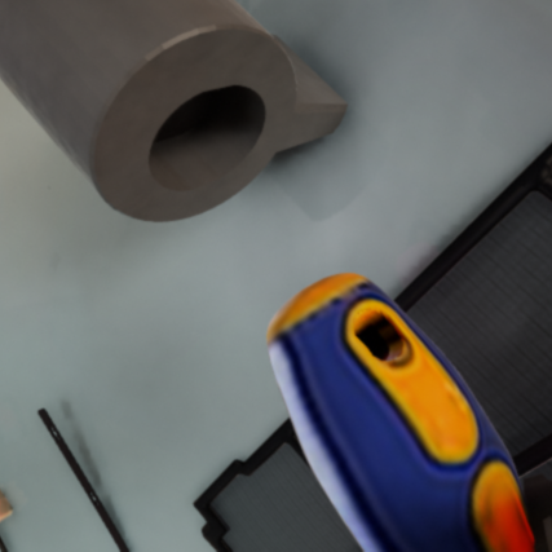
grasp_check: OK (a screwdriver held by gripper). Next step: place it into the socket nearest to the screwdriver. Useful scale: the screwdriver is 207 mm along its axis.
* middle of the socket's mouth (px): (212, 141)
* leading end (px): (305, 288)
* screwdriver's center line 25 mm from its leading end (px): (373, 397)
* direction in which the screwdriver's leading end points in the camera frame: [-0.53, -0.84, 0.09]
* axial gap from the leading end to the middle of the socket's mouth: 42 mm
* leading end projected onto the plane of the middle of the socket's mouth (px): (175, 147)

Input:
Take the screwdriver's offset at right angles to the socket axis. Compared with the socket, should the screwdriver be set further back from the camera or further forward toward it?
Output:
Further back

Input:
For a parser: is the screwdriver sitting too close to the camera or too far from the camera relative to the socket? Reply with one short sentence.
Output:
It is too close to the camera.

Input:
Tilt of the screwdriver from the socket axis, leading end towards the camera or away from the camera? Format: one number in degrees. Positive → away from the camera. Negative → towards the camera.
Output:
-3

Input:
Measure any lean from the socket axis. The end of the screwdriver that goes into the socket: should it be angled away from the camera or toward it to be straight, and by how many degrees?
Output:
Away from the camera, 3°

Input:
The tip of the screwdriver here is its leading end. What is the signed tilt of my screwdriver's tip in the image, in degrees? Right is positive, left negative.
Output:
11°

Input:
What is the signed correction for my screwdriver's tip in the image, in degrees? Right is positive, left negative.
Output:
-11°
